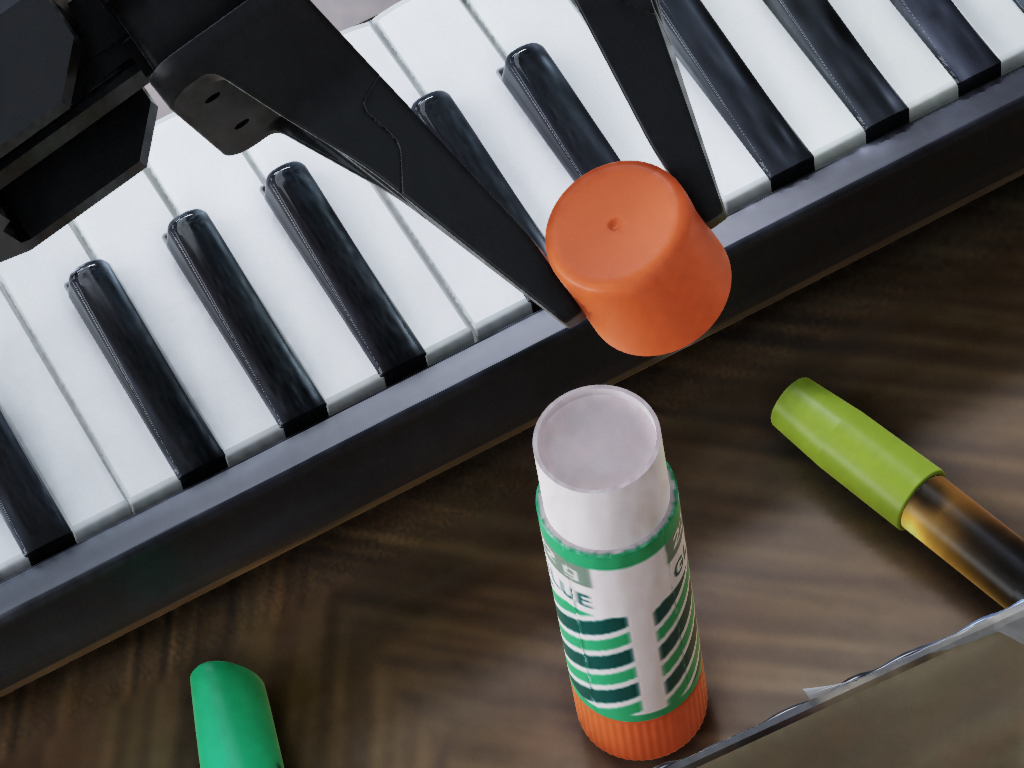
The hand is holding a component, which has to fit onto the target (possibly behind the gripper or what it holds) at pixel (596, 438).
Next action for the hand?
Swing the component's top 14.7° right and 3.8° away from the camera, pivoting on its leading end. Shift the component 14.8 mm left and 3.8 mm toward the camera. Then slide it straight on.
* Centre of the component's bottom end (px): (659, 288)
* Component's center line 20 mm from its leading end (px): (620, 233)
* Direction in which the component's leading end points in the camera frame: [0.35, 0.44, 0.83]
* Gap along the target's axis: 37.1 mm
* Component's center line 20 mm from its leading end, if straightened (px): (649, 220)
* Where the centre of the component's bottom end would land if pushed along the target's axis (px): (676, 408)
